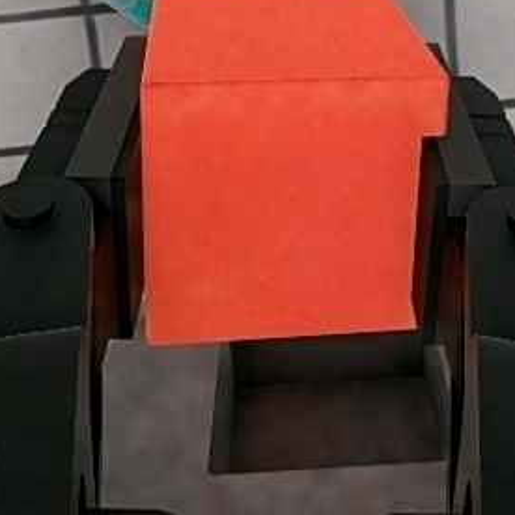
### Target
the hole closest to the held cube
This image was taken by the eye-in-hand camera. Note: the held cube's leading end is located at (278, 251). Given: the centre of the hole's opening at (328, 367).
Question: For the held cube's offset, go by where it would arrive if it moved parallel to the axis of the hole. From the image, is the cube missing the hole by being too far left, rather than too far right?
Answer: Yes
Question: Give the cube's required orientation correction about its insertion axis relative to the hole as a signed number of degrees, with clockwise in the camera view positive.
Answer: 6.1°
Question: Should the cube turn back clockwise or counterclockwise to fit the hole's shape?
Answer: clockwise
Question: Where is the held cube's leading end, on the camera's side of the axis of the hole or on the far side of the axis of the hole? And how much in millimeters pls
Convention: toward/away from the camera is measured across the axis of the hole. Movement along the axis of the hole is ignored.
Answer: Camera's side, 10.3 mm
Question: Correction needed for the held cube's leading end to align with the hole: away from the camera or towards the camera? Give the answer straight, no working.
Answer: Away
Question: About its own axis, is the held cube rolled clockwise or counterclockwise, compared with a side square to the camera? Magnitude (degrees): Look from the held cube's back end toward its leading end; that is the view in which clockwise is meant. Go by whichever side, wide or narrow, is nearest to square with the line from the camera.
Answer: Counterclockwise, 6.5°
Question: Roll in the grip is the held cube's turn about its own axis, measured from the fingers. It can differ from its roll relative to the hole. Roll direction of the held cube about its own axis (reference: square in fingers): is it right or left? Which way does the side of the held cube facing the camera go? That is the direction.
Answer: Right
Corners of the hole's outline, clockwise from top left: (224, 297), (422, 285), (464, 460), (206, 475)
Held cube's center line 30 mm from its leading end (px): (282, 58)
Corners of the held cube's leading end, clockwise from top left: (158, 188), (373, 179), (432, 331), (145, 349)
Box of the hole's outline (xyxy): [206, 285, 464, 475]
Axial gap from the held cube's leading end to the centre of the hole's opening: 31.1 mm
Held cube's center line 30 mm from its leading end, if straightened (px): (262, 60)
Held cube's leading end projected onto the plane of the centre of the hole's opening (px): (292, 424)
